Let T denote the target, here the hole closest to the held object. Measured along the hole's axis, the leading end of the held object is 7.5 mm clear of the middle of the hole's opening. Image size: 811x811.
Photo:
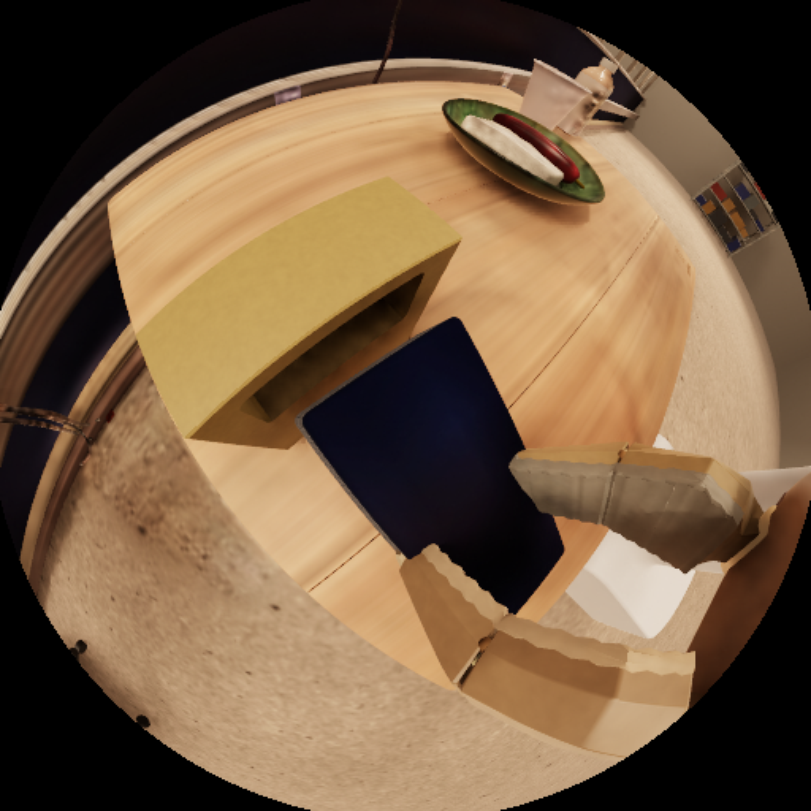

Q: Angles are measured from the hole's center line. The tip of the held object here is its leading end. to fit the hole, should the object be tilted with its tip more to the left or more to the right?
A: left
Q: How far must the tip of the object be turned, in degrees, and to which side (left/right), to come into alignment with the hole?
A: 8 degrees, left
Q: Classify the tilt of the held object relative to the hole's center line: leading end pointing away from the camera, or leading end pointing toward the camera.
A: toward
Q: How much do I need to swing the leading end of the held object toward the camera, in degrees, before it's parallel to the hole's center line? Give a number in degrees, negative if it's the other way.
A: -14
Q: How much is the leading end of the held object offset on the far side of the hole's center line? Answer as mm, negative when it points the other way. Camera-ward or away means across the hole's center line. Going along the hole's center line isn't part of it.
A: 9.3
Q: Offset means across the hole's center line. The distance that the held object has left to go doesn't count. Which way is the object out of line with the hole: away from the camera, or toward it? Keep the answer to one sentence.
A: It is out of line away from the camera.
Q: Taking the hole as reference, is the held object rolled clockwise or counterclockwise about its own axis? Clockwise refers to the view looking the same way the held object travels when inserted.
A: clockwise
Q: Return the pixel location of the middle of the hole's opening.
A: (338, 350)
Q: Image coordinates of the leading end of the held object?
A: (372, 363)
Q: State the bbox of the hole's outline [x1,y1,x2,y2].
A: [236, 270, 426, 423]
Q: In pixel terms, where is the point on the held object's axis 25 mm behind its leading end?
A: (413, 429)
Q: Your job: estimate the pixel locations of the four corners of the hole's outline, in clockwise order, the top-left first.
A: (236, 409), (426, 270), (405, 317), (269, 423)
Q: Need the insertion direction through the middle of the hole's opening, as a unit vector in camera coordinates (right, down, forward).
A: [-0.65, -0.76, 0.00]
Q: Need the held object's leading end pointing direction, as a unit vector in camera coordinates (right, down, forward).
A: [-0.51, -0.82, -0.24]
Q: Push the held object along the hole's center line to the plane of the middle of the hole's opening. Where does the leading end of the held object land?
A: (357, 345)
